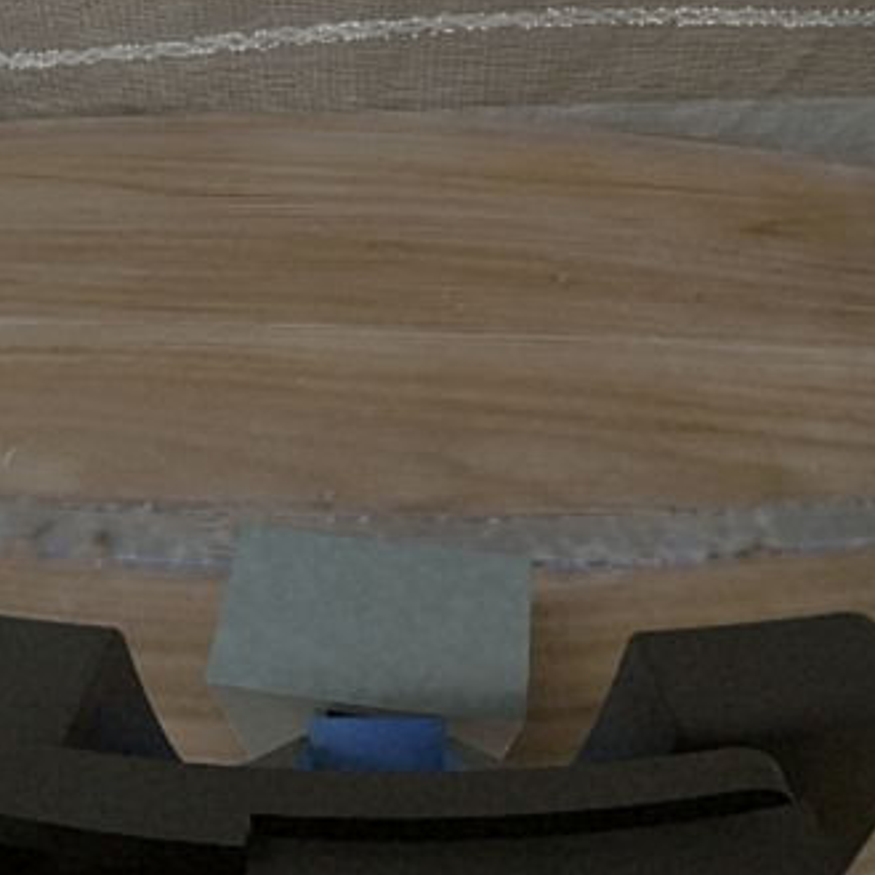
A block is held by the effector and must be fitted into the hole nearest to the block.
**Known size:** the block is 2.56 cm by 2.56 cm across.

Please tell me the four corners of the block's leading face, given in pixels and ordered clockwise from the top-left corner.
(309, 715), (445, 716), (437, 748), (319, 747)
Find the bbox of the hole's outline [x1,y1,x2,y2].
[313, 707, 444, 754]
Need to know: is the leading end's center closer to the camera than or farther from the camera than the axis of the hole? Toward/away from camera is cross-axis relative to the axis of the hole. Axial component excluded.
Closer
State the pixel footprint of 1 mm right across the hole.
4.5
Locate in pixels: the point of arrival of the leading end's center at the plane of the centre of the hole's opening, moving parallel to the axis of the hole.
(380, 715)
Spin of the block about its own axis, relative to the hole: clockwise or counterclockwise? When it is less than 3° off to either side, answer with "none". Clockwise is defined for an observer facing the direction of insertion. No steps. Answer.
none
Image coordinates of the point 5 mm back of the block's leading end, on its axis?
(378, 756)
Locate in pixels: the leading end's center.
(378, 733)
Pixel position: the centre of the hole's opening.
(378, 733)
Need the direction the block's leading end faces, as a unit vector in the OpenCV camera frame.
[-0.02, -0.73, 0.68]
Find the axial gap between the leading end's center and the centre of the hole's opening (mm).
4
